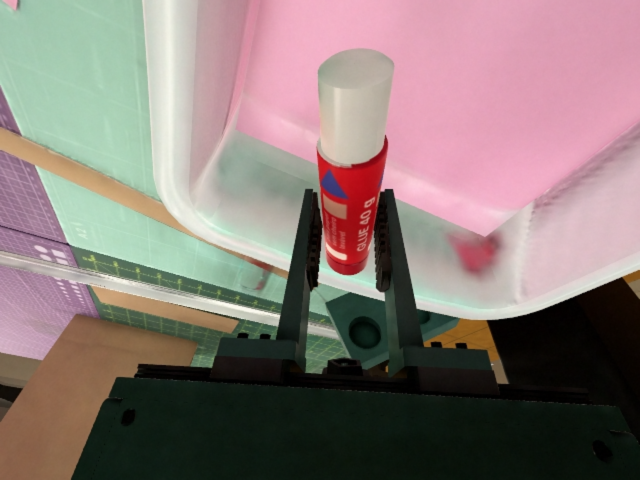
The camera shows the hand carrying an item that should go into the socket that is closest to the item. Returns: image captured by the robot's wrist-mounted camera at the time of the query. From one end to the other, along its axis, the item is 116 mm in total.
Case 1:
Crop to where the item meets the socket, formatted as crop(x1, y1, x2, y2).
crop(110, 90, 480, 460)
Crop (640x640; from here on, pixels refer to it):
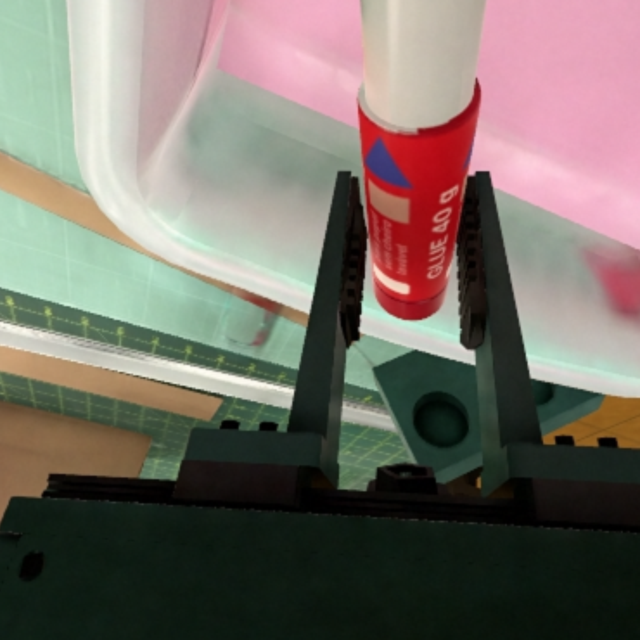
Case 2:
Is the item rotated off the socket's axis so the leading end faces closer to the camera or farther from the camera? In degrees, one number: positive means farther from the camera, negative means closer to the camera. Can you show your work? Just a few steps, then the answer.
Leading end at (409, 287)
50 mm back along its center line: (404, 202)
If it were straight, that would be at (399, 183)
The difference has a component of 17.4 px closer to the camera
At about 2.16 px/mm, that's 17.4 / 2.16 = 8.1 mm
Its tail end leans asin(8.1 / 50) = 9° that way, so its leading end points farther from the camera
Answer: 9
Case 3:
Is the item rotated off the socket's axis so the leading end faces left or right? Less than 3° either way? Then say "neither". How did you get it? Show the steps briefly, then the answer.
Leading end at (409, 287)
50 mm back along its center line: (404, 202)
If it were straight, that would be at (399, 183)
The difference has a component of 4.4 px right
At about 3.38 px/mm, that's 4.4 / 3.38 = 1.3 mm
Its tail end leans asin(1.3 / 50) = 1° that way, so its leading end points left
Answer: neither
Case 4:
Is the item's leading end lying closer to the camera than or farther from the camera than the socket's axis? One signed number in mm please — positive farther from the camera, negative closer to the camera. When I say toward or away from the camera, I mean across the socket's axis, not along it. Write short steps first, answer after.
Leading end at (409, 287), socket at (440, 418)
Gap along the axis ≈ 103.4 mm
Pushed straight in, it lands at (420, 409)
Its miss has a component of 9.1 px farther from the camera
Scale that way ≈ 1.8 px/mm
Offset = 9.1 / 1.8 = 5.1 mm
Answer: 5.1
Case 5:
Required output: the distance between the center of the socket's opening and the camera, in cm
26.8 cm
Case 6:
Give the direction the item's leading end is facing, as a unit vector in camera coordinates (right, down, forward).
[0.11, 0.55, 0.83]
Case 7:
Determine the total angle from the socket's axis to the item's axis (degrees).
9
